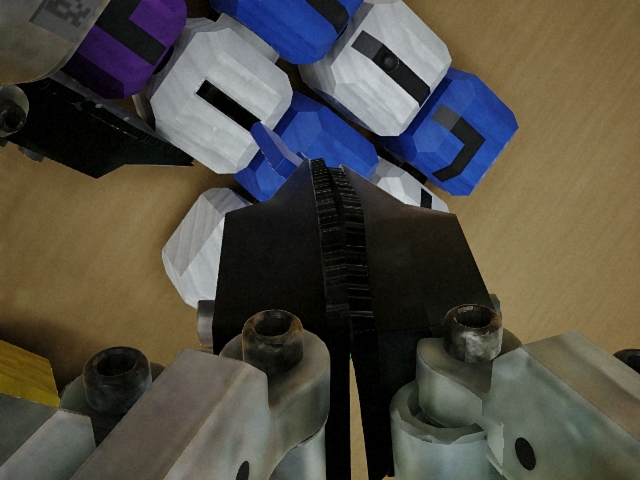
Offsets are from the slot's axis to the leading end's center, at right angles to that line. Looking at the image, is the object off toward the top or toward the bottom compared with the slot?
It's off toward the bottom of the image.
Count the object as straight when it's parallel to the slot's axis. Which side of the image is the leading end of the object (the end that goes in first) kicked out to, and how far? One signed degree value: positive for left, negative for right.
-8.0°
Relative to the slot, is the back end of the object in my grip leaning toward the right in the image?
No
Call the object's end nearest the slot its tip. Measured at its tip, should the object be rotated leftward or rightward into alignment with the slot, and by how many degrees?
Leftward, 8.0°
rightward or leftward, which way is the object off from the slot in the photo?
rightward
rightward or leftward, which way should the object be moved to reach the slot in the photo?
leftward
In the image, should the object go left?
Yes
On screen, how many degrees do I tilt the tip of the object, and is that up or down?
4.0°, down
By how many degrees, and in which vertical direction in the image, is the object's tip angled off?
4.0° up
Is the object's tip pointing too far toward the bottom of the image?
No
